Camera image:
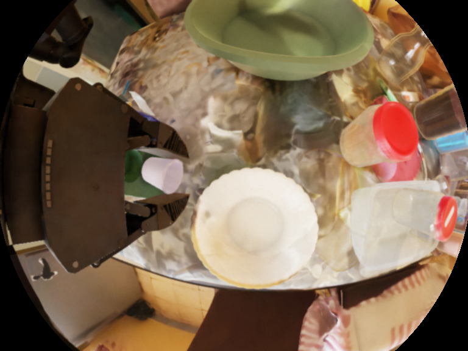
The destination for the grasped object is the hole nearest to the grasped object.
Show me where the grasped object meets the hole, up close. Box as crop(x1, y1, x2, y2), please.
crop(120, 100, 220, 200)
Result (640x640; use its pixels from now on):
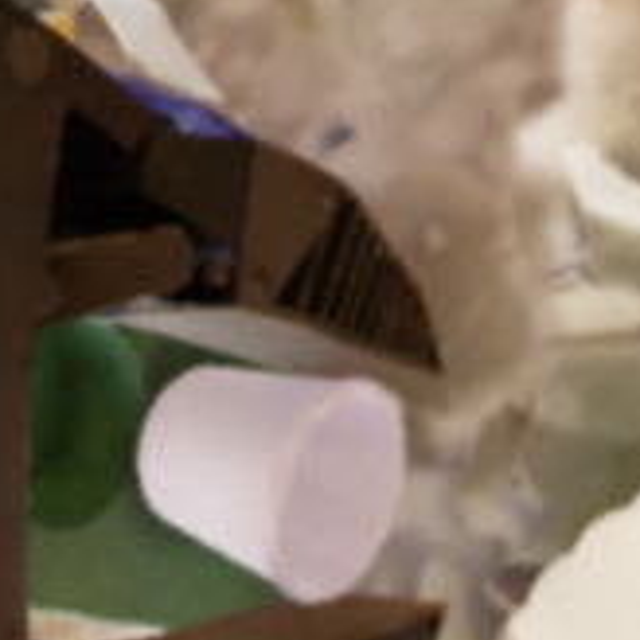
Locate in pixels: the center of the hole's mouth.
(74, 423)
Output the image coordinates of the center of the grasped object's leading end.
(188, 442)
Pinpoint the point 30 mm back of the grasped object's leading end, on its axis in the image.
(309, 483)
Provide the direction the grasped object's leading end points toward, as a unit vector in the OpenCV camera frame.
[-0.95, -0.26, 0.19]
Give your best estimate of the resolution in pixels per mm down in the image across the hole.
5.8
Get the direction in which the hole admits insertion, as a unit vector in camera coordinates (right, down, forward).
[-0.97, -0.18, 0.19]
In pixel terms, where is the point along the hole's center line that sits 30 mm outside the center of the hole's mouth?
(198, 451)
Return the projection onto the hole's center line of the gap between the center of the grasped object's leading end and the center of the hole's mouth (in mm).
5 mm
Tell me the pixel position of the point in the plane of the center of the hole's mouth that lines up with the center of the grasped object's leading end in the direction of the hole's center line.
(168, 438)
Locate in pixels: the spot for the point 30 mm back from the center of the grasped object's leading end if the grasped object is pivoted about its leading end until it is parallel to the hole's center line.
(313, 469)
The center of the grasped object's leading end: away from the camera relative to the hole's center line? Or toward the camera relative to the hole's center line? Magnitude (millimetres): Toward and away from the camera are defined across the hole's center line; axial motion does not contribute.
away, 26 mm
